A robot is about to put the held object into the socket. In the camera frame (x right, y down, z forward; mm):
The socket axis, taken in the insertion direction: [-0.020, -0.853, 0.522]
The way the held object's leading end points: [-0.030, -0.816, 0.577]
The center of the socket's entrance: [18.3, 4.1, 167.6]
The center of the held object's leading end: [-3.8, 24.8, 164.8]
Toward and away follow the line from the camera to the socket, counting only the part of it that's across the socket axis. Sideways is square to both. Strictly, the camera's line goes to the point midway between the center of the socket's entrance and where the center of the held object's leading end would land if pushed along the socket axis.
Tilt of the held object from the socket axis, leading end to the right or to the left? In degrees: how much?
left, 1 deg
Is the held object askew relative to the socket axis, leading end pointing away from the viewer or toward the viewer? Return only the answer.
away
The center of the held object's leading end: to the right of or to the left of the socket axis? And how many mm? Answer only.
left, 22.9 mm
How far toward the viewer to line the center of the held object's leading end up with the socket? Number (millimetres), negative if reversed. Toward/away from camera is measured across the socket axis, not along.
7.1
